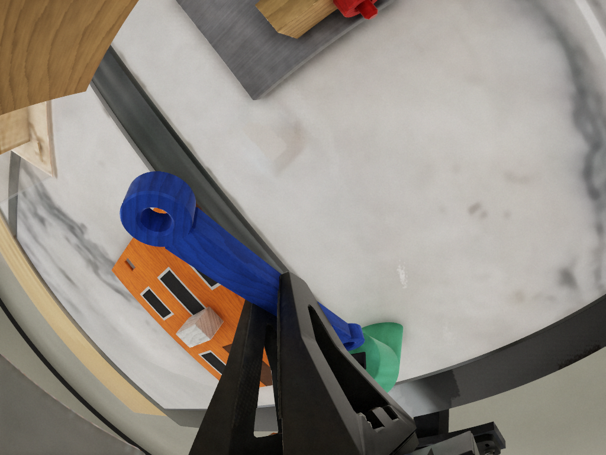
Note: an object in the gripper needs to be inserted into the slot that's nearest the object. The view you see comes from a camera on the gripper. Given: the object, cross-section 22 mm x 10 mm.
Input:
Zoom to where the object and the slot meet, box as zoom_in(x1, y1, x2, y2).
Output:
zoom_in(300, 300, 400, 400)
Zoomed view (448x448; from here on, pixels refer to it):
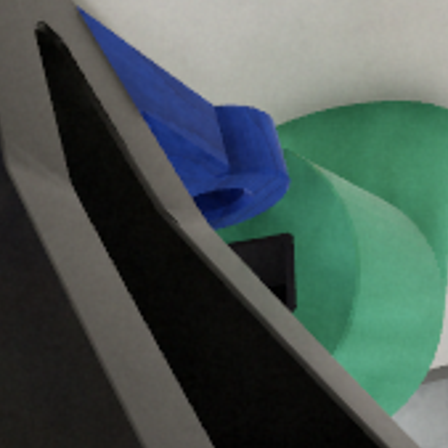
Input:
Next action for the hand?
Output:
Tilt the object's back end 2 degrees toward the bottom of the picture and 5 degrees away from the viewer, pivoting on its leading end. Roll it 12 degrees clockwise, as seen from its back end. Shift the object 14 mm toward the bottom of the picture and 2 mm away from the viewer. Then push it straight in.
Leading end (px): (233, 191)
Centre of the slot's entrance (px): (215, 284)
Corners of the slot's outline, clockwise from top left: (148, 260), (284, 237), (287, 309), (149, 328)
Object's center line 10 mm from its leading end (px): (205, 174)
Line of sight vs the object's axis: 27 degrees
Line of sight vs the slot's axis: 30 degrees
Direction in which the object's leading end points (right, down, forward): [0.51, 0.54, 0.67]
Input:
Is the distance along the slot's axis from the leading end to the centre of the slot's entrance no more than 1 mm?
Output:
No
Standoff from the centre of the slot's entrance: 10 mm
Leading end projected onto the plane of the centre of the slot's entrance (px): (265, 205)
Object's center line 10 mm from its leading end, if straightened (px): (198, 175)
